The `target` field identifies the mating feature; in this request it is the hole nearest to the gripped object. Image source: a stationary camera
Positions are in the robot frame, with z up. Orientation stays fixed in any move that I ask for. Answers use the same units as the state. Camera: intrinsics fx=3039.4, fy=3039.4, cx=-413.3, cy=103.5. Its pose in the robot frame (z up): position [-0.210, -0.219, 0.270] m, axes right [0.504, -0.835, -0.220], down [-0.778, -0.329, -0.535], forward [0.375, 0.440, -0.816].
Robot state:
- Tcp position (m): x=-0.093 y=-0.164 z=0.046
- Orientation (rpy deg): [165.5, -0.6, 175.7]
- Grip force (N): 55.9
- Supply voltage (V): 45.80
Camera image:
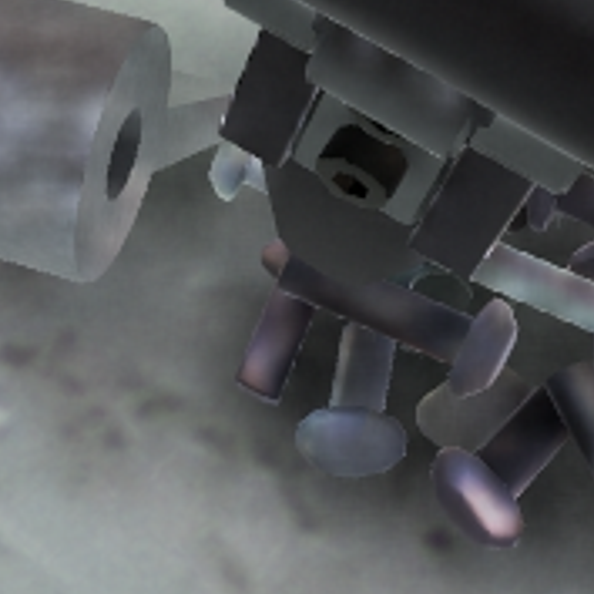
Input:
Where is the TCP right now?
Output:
x=-0.093 y=-0.164 z=0.046
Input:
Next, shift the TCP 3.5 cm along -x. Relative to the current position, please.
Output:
x=-0.035 y=0.000 z=0.000
